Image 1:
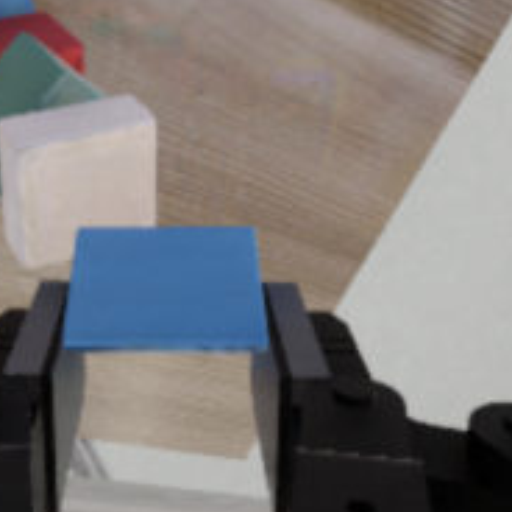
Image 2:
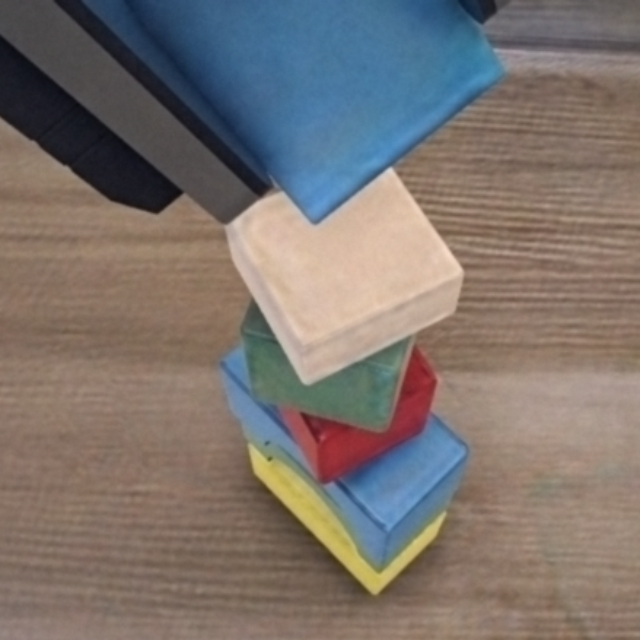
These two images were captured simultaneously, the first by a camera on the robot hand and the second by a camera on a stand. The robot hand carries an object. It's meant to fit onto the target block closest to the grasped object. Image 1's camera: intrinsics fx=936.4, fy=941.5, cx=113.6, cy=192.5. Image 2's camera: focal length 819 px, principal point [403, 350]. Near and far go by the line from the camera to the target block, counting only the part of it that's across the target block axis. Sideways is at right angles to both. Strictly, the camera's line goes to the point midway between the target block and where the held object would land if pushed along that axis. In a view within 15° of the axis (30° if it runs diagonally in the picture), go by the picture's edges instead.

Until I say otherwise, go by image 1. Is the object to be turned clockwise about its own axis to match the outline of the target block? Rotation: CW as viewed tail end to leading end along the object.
yes
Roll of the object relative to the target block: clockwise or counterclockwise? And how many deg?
counterclockwise, 2°
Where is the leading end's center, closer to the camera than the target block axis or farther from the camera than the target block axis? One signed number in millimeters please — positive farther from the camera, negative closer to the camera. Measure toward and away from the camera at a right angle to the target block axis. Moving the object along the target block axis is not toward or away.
0
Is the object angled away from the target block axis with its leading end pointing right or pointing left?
right
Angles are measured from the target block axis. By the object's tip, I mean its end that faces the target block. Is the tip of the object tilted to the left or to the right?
The tip is tilted to the right.
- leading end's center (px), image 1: [167, 288]
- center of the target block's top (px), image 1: [91, 196]
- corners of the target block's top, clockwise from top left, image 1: [14, 147], [158, 118], [158, 240], [25, 273]
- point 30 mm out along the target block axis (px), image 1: [152, 271]
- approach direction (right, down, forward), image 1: [-0.39, -0.44, 0.81]
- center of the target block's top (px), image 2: [344, 241]
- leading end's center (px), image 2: [347, 73]
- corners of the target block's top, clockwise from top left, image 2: [220, 212], [380, 147], [469, 269], [301, 349]
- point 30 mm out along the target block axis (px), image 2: [346, 110]
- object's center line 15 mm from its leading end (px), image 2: [301, 5]
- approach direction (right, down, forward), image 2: [-0.08, 0.46, 0.89]
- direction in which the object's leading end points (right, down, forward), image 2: [0.26, 0.16, 0.95]
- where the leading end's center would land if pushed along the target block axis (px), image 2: [343, 239]
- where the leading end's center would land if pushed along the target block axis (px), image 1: [91, 195]
